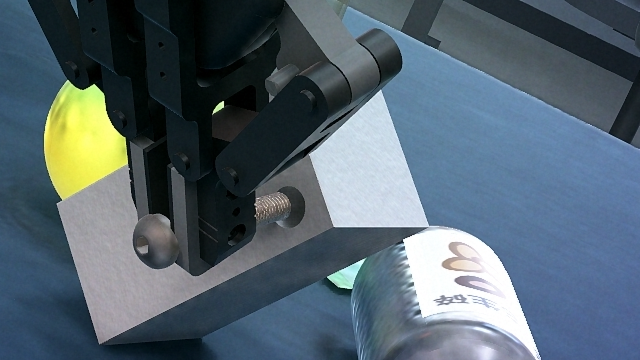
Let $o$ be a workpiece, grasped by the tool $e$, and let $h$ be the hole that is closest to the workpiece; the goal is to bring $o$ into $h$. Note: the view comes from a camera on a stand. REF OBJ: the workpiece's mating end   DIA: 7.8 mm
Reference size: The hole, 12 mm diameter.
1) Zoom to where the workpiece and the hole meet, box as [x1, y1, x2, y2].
[230, 160, 330, 260]
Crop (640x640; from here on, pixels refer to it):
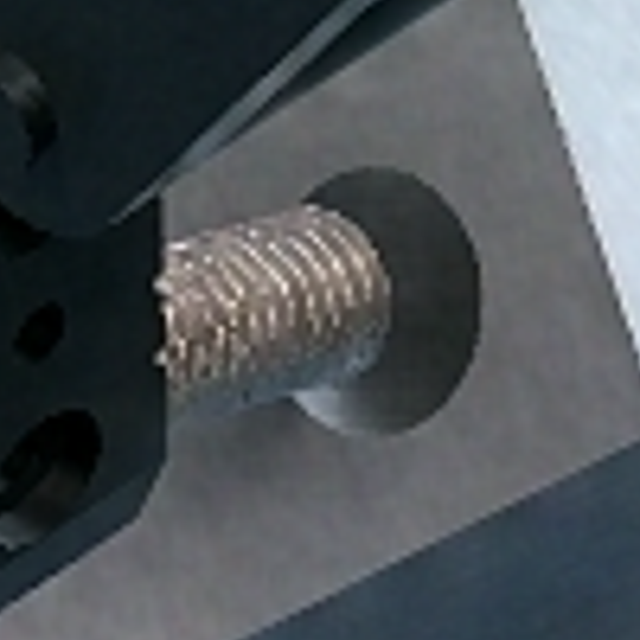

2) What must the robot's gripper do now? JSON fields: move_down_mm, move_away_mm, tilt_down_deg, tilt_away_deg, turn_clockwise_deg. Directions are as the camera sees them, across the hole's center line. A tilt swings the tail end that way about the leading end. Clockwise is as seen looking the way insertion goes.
{"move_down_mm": 0.6, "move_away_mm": -0.4, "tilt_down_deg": -12, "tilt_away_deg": -7, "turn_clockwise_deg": 0}

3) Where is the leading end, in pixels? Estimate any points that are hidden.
[338, 288]

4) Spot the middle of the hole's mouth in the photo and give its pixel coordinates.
[372, 302]

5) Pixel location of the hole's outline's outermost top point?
[374, 166]

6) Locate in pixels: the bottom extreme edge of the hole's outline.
[370, 438]

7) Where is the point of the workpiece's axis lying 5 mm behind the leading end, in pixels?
[261, 310]

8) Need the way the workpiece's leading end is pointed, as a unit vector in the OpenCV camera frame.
[0.66, -0.19, 0.72]

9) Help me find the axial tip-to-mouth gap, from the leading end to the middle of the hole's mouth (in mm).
2.0

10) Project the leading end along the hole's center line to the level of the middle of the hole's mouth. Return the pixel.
[365, 288]
